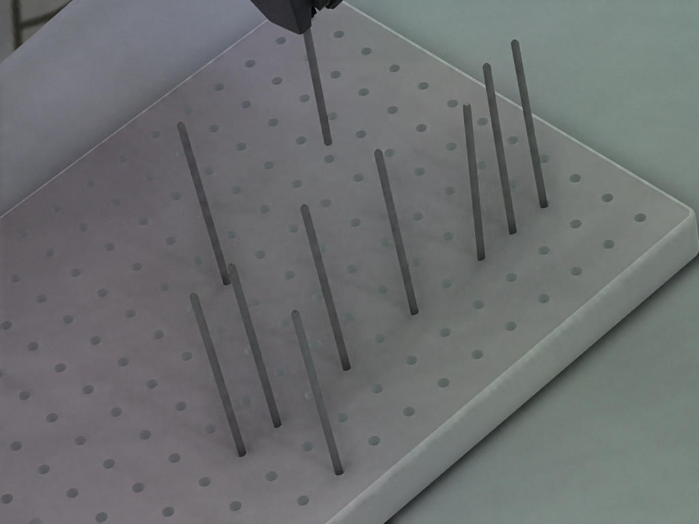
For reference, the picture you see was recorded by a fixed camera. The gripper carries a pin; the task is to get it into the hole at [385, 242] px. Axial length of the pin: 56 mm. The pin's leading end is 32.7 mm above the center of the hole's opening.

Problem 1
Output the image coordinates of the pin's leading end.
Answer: (328, 144)
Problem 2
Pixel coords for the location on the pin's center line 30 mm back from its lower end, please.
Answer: (312, 61)
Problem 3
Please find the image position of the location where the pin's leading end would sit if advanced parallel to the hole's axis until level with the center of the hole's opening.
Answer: (355, 253)
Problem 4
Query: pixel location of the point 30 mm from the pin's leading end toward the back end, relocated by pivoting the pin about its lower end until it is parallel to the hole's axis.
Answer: (302, 35)
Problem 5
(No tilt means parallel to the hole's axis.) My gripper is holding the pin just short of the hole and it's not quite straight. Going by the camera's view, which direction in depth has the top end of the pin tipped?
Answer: Toward the camera
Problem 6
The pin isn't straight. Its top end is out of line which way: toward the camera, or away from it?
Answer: toward
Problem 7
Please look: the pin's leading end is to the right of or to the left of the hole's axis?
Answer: Left
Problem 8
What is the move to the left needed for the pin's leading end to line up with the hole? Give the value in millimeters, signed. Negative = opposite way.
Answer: -6.8
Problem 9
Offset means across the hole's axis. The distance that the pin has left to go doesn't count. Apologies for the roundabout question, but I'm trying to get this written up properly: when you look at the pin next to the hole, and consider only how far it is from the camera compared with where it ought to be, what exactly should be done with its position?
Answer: Move it farther from the camera
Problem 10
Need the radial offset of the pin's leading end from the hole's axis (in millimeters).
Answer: 6.9 mm
